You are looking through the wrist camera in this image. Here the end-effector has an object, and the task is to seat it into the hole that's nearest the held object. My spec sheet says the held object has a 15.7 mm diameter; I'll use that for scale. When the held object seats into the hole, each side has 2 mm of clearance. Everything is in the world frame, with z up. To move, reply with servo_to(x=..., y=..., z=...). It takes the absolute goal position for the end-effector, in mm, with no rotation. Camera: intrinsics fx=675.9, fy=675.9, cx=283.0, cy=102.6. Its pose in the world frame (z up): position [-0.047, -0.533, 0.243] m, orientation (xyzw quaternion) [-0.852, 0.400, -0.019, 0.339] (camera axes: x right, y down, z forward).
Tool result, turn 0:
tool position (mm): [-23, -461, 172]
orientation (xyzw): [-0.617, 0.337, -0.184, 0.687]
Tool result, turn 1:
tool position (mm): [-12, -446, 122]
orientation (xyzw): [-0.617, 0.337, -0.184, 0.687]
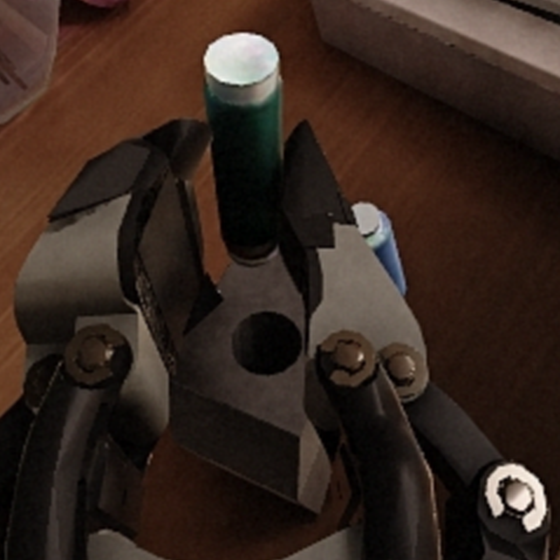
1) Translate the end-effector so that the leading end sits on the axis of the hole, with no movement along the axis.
servo_to(x=-18, y=-457, z=124)
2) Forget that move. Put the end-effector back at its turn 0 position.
servo_to(x=-23, y=-461, z=172)
